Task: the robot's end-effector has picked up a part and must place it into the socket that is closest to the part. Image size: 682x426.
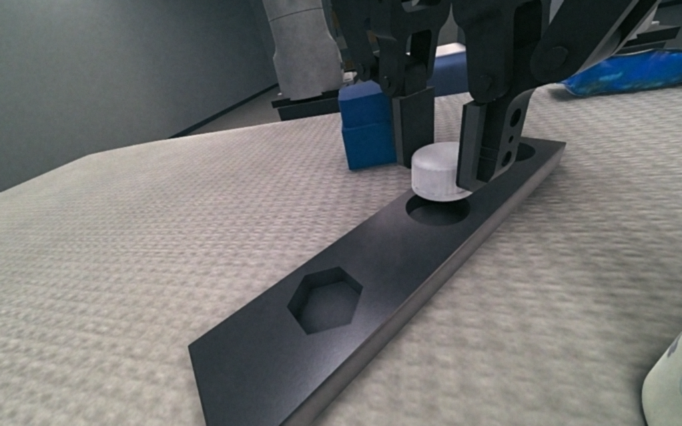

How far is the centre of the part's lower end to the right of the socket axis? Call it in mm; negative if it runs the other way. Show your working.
Bottom at x=442, y=184, socket at x=436, y=206
Gap along the axis ≈ 9.5 mm
Pushed straight in, it lands at x=442, y=199
Its miss has a component of 5.1 px to the right
Scale that way ≈ 1.95 px/mm
Offset = 5.1 / 1.95 = 2.6 mm
So: +2.6
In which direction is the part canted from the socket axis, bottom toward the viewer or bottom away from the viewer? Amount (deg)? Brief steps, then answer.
If it were straight, the part would be seen about 58° from end-on
It's seen about 59° from end-on
Its tail end leans 59 - 58 = 1° away from the viewer, so its bottom points toward the viewer
So: 1° toward
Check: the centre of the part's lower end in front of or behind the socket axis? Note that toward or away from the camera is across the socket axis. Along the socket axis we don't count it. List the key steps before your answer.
Bottom at x=442, y=184, socket at x=436, y=206
Gap along the axis ≈ 9.5 mm
Pushed straight in, it lands at x=442, y=199
Its miss has a component of 7.3 px away from the viewer
Scale that way ≈ 1.05 px/mm
Offset = 7.3 / 1.05 = 7.0 mm
So: Behind
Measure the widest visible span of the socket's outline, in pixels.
65
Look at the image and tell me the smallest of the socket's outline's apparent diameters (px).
36
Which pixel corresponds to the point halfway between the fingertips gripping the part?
x=443, y=159
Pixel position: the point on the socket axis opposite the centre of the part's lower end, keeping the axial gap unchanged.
x=437, y=191
